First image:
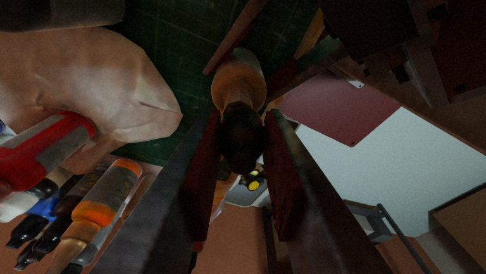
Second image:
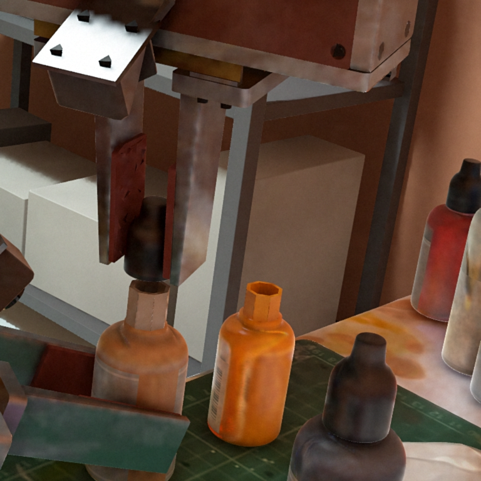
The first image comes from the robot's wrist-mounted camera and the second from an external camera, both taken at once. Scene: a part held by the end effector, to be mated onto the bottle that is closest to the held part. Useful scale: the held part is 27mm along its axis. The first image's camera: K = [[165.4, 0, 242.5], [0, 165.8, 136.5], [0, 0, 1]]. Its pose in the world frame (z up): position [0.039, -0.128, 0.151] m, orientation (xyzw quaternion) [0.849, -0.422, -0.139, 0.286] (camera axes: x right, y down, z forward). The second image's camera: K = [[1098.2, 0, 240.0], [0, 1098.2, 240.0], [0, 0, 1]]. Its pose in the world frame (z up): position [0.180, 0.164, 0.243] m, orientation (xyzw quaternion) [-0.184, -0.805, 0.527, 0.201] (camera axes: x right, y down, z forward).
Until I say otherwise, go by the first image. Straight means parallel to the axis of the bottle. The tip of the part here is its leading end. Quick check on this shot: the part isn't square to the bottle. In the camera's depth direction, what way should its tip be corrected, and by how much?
Toward the camera, 3°
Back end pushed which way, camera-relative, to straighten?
Away from the camera.
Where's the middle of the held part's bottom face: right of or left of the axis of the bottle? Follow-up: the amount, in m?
0.0017 m right
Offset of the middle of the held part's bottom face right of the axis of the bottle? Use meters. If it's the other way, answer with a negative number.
0.0017
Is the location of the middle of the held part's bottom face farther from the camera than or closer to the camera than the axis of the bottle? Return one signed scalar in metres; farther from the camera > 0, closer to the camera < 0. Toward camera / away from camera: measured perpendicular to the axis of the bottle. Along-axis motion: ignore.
0.0026
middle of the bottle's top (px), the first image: x=238, y=114
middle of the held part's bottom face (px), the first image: x=241, y=125
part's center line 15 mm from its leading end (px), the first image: x=241, y=143
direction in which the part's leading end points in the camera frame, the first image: [0.00, -0.56, 0.83]
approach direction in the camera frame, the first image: [-0.01, -0.60, 0.80]
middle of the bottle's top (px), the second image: x=149, y=286
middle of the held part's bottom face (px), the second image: x=150, y=270
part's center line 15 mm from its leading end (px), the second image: x=153, y=232
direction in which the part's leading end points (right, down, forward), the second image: [-0.11, 0.90, 0.41]
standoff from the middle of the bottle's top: 0.0049 m
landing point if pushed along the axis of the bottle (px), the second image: x=149, y=282
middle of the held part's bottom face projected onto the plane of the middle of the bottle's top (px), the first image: x=241, y=119
